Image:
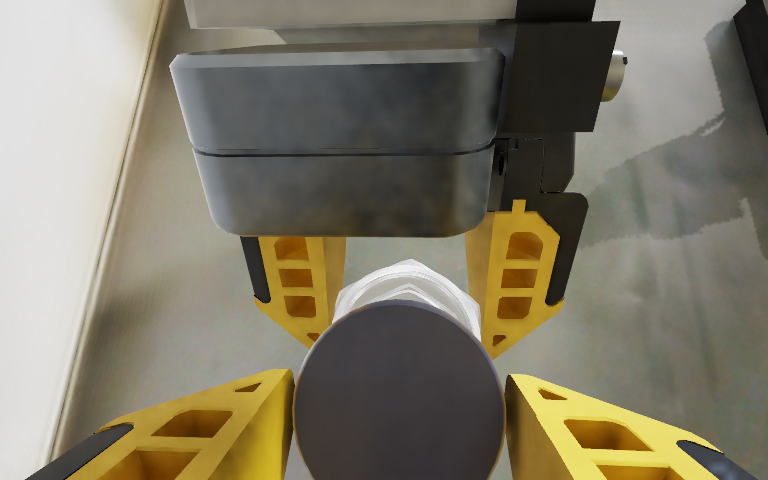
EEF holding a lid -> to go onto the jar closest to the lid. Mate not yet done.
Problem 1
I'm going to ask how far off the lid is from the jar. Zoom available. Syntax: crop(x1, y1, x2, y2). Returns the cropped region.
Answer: crop(230, 90, 620, 480)
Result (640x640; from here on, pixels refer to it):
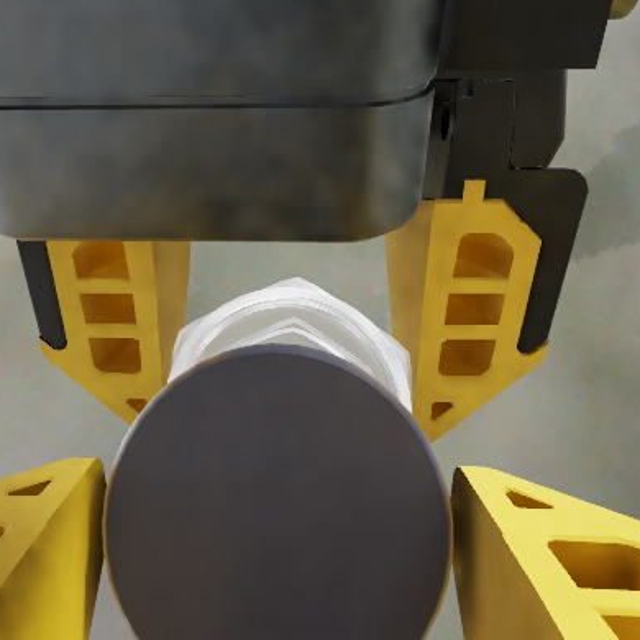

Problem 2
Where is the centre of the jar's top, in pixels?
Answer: [286, 408]

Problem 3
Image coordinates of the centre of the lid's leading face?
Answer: [276, 509]

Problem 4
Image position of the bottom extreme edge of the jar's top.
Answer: [288, 546]

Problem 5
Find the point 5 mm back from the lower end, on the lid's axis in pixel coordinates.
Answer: [275, 517]

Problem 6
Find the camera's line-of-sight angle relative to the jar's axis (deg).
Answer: 1

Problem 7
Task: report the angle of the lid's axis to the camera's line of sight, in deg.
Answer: 12

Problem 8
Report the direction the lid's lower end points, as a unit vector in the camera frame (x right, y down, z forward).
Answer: [0.07, 0.20, 0.98]

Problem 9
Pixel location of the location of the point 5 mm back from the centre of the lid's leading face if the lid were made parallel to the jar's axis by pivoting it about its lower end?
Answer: [275, 514]

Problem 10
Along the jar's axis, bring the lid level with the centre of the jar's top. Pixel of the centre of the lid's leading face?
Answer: [276, 501]

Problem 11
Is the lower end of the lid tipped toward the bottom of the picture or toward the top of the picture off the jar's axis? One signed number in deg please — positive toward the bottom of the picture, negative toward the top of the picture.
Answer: -4

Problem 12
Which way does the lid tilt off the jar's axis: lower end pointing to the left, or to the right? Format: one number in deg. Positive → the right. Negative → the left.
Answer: 1

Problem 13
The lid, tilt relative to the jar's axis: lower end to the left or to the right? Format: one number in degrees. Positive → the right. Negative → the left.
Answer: 1

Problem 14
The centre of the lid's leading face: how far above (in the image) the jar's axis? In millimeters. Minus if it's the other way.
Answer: -15.1
